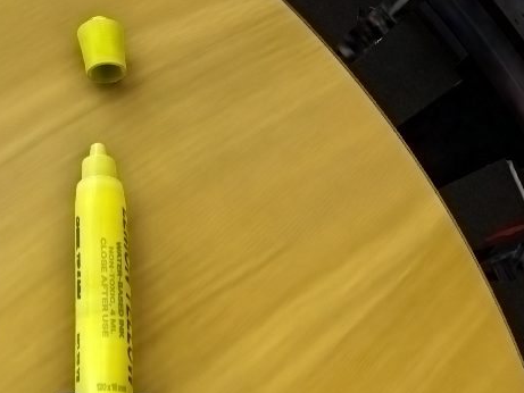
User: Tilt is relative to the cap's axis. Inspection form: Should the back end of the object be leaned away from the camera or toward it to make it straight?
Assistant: The back end should be leaned 8° away from the camera.

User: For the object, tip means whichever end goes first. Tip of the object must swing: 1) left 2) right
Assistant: 1

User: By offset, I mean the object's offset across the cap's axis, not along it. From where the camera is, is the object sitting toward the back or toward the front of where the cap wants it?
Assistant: front

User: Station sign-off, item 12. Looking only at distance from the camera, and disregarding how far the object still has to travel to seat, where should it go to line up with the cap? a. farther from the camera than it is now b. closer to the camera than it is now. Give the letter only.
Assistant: a

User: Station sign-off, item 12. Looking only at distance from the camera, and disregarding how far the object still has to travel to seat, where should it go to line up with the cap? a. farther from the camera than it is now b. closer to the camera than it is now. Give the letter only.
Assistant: a

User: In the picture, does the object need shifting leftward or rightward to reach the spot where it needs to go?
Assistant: It needs shifting rightward.

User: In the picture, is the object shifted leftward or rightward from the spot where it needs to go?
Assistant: It's shifted leftward.
